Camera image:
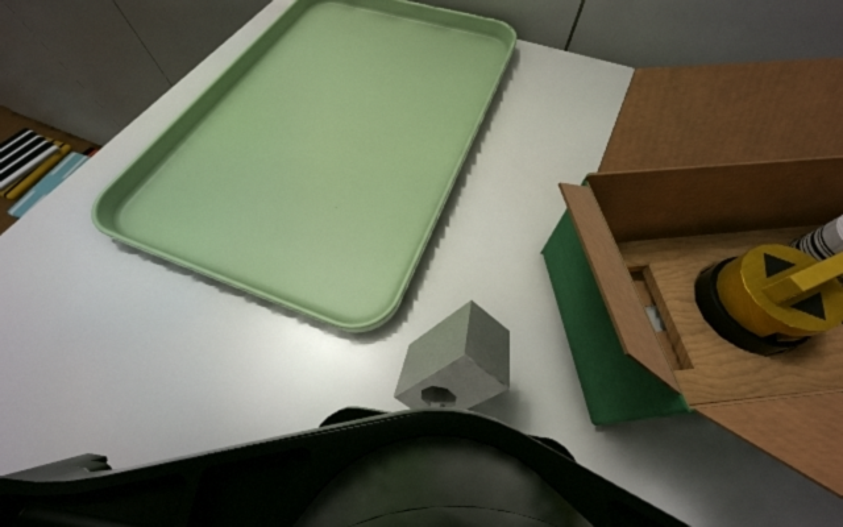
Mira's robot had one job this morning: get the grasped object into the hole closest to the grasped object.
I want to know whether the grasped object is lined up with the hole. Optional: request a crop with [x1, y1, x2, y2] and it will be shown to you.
[380, 320, 520, 460]
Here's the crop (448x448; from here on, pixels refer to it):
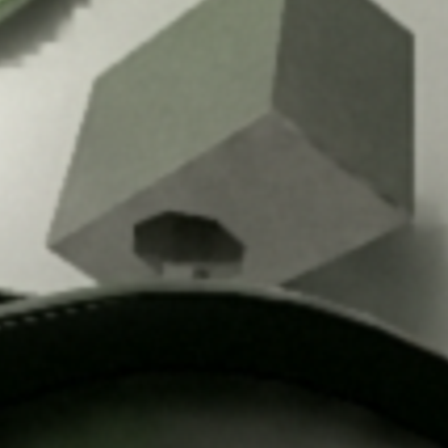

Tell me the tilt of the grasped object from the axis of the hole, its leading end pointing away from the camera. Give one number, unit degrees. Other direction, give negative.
1.2
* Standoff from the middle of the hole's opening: 1 mm
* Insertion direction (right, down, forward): [0.20, -0.56, 0.80]

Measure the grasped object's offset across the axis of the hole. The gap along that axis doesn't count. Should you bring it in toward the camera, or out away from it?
In toward the camera
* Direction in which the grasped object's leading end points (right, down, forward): [0.22, -0.54, 0.81]
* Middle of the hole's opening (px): [188, 249]

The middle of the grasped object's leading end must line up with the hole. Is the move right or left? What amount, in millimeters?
2 mm left

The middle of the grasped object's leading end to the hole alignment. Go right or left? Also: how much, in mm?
2 mm left
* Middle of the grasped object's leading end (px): [201, 271]
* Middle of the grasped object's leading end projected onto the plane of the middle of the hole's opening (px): [202, 266]
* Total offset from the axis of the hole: 4 mm
